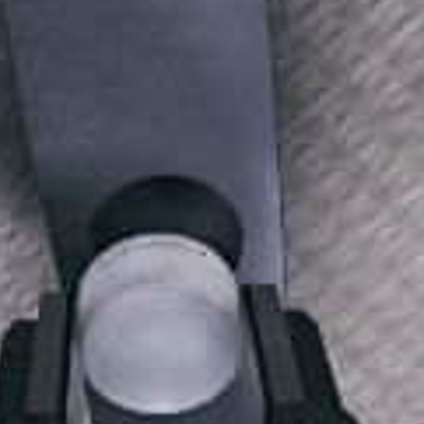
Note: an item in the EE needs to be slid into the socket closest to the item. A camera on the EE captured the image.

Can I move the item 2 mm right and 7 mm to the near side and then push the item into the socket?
Yes. It's already straight, so go ahead.
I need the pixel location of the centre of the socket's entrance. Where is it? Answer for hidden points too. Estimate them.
(164, 245)
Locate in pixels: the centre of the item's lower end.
(158, 300)
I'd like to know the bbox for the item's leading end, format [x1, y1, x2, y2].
[79, 232, 236, 361]
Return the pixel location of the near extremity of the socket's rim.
(159, 175)
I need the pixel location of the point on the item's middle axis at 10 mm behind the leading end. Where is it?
(159, 329)
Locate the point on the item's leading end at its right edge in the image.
(236, 294)
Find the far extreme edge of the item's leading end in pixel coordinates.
(163, 361)
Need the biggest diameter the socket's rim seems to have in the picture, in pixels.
159 px
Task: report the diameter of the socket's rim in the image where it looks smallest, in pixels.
134 px
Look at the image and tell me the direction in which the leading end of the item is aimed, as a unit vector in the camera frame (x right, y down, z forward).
[-0.07, -0.63, 0.77]
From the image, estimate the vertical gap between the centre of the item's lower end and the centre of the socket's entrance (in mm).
10 mm
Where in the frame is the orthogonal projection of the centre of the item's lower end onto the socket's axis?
(166, 270)
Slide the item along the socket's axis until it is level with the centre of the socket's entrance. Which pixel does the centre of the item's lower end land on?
(156, 274)
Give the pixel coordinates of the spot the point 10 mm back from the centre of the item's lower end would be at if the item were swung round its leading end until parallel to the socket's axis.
(160, 329)
